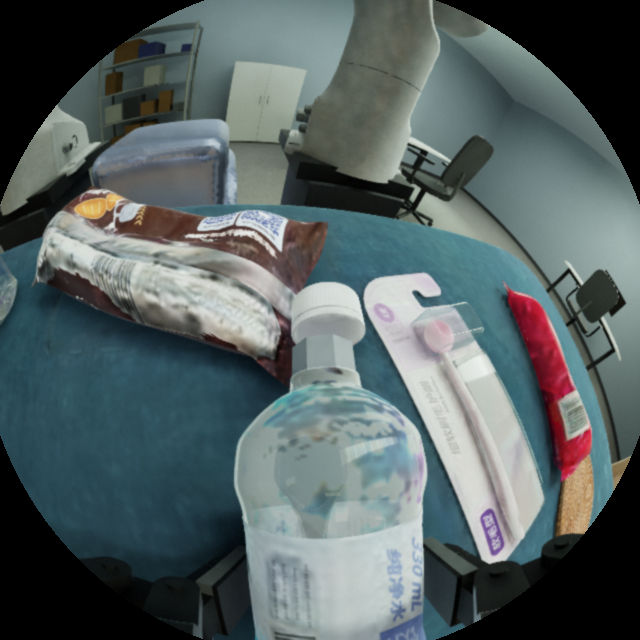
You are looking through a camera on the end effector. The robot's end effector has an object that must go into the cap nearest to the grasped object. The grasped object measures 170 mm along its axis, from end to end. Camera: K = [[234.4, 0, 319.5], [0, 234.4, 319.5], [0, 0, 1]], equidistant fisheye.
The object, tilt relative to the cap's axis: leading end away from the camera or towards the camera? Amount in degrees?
1° away
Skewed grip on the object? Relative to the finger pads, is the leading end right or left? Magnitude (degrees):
0°
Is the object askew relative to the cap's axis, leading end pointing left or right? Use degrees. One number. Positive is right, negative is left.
1
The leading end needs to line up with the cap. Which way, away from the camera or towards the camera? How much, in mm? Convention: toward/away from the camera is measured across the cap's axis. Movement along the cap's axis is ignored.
2 mm towards
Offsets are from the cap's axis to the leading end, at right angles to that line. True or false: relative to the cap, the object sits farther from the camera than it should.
True
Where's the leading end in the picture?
[323, 350]
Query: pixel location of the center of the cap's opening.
[328, 335]
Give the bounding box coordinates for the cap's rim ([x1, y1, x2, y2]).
[294, 315, 362, 351]
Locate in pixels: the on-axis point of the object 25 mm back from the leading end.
[326, 411]
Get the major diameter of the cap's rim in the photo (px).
68
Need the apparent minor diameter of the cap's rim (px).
36
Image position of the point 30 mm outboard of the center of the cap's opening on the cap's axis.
[335, 408]
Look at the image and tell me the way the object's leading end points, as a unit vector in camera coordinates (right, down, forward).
[-0.05, -0.81, 0.59]
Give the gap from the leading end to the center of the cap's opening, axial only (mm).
6
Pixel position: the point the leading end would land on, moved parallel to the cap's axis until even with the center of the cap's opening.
[322, 338]
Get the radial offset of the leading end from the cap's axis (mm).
3
